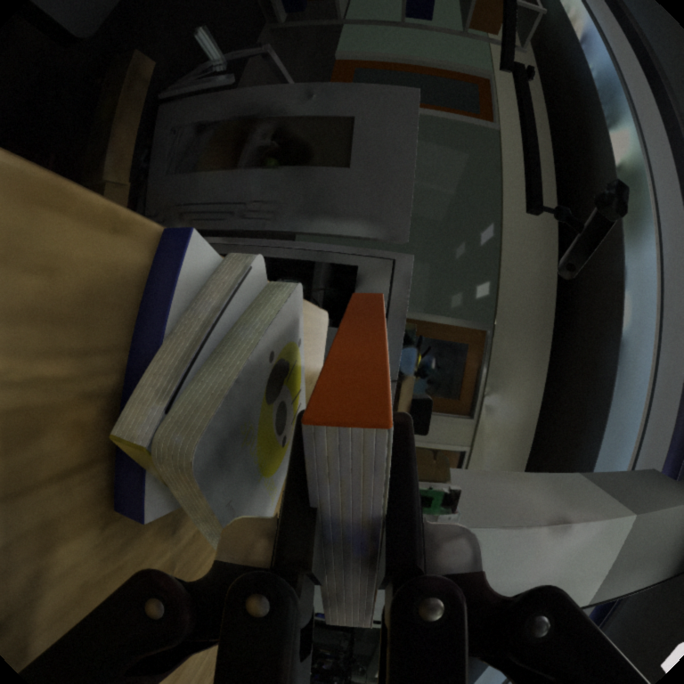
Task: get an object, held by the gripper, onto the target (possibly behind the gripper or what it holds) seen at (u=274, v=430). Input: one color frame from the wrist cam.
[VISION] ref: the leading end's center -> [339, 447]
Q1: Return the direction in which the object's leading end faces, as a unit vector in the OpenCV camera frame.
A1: [-0.99, -0.01, 0.11]

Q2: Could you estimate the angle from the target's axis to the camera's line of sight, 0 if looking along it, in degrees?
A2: 75°

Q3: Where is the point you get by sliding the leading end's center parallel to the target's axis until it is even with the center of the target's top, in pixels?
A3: [263, 434]

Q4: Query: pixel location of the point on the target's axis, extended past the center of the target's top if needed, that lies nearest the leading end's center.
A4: [342, 441]

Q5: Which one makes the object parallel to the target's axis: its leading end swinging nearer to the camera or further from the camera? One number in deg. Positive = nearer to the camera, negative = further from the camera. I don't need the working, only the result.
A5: 3

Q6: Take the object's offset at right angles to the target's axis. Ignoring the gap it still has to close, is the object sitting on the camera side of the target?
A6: Yes

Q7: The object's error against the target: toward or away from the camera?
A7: Toward

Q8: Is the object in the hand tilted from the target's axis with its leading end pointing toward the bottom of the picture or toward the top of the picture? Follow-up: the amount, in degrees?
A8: down, 6°

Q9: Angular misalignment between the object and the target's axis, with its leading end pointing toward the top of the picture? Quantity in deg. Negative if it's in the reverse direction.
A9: -6

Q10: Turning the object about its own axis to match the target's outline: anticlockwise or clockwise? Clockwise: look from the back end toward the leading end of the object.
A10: anticlockwise

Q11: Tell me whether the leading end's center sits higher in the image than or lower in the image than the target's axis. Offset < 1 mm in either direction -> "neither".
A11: lower
